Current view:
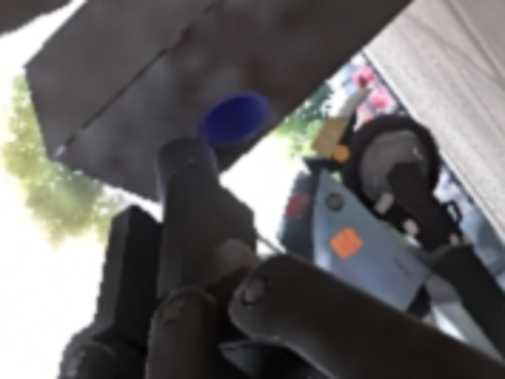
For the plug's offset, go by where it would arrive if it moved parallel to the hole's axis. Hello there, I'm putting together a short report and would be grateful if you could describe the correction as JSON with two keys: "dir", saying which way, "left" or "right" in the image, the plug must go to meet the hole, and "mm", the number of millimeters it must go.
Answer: {"dir": "right", "mm": 15}
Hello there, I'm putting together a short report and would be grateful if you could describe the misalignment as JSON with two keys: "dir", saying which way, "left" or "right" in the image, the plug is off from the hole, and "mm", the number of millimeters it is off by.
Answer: {"dir": "left", "mm": 15}
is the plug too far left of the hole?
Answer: yes
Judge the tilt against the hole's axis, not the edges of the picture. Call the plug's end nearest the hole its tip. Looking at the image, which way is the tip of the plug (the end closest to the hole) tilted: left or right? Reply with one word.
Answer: right
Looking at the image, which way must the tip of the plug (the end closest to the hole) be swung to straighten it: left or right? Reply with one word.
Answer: left
